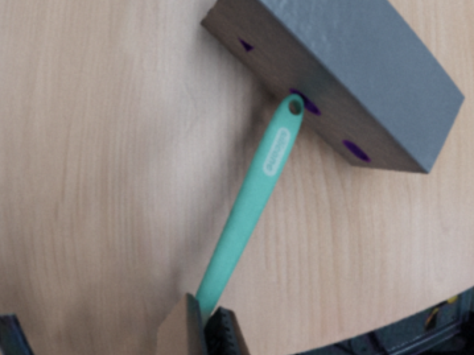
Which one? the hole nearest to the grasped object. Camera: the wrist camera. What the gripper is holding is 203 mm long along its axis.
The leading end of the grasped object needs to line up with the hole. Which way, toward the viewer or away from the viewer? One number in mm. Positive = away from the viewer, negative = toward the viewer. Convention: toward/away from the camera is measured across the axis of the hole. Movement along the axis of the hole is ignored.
+2
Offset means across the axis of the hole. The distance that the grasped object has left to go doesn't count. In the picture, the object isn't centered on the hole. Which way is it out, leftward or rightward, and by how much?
Leftward, 5 mm
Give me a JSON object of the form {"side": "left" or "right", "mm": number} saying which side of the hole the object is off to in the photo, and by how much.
{"side": "left", "mm": 5}
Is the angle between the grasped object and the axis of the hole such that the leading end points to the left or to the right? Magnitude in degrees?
12° left
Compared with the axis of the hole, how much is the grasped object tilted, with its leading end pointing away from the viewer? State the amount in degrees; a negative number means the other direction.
+11
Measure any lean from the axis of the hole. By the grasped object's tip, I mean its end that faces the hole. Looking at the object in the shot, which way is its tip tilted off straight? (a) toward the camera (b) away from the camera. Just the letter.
b
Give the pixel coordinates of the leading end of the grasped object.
(297, 95)
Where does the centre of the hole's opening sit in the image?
(305, 102)
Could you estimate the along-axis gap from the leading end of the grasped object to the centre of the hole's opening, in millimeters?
0
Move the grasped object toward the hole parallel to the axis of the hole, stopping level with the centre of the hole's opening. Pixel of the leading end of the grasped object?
(298, 95)
